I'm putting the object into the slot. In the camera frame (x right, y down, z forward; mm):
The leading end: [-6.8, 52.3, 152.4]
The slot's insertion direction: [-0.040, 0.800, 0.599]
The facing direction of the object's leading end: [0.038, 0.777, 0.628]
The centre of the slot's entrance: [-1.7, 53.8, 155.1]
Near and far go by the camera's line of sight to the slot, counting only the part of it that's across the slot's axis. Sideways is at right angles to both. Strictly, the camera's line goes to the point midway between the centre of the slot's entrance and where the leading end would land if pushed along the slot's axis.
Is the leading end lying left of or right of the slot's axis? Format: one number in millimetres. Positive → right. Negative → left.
-5
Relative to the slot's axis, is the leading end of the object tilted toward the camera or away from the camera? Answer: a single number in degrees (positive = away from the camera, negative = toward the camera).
2
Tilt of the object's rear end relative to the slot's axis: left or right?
left
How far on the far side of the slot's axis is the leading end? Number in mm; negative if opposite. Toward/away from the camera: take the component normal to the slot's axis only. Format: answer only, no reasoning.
-1
